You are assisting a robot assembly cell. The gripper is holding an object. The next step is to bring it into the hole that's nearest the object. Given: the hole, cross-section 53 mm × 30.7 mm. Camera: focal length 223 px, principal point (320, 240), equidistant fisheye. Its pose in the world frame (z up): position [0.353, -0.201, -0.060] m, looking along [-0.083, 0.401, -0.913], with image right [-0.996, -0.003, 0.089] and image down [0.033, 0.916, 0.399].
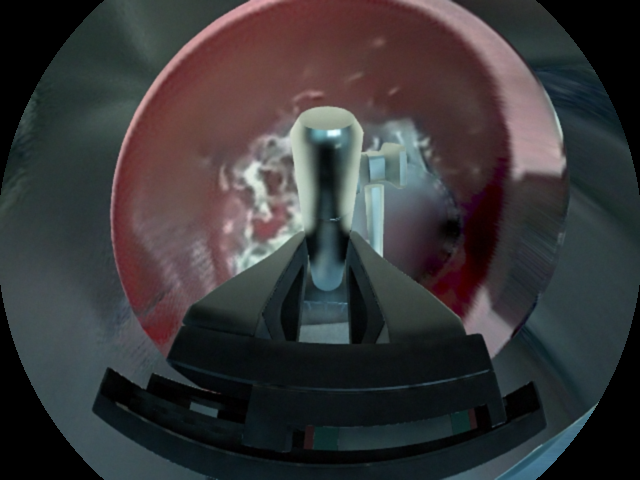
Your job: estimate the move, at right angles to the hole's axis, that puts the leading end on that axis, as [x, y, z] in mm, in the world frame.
[-3.5, 0.3, 0.9]
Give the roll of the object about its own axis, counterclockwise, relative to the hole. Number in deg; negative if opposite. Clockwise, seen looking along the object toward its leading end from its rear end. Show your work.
Across its leading end, its midline runs from (296, 293) to (358, 297)
Matched to the hole, that would run from (296, 298) to (357, 293)
So it's rolled about 9° clockwise
Answer: -9
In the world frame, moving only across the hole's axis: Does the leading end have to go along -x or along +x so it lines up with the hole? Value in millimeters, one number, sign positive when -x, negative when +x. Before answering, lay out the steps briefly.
Move right ≈ 3.6 mm, along [-0.98, 0.04, 0.18]
Move farther from the camera ≈ -0.3 mm, along [-0.18, -0.51, -0.84]
x: 3.6 × -0.98 + -0.3 × -0.18 = -3.5 mm
Answer: 3.5
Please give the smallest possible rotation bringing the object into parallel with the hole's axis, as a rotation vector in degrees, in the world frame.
[3, -1, -1]
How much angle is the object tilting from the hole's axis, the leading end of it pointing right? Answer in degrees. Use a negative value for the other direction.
1
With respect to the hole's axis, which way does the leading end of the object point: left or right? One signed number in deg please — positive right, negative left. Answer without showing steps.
1
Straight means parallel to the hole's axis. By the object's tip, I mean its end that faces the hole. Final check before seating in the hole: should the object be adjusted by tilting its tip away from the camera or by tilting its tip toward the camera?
It should be adjusted by tilting its tip 4° toward the camera.
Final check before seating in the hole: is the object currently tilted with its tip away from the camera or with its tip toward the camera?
It is tilted with its tip 4° away from the camera.
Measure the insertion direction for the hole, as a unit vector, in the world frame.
[-0.05, 0.86, -0.51]
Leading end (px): (327, 296)
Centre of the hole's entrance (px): (330, 306)
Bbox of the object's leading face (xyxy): [294, 279, 358, 313]
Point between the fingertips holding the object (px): (327, 240)
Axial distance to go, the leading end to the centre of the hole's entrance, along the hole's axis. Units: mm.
Can't tell exactly from this far: roughly 9 to 29 mm. A closer look would help.
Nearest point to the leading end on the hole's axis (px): (331, 296)
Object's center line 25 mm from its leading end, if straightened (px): (328, 282)
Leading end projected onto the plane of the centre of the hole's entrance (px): (326, 305)
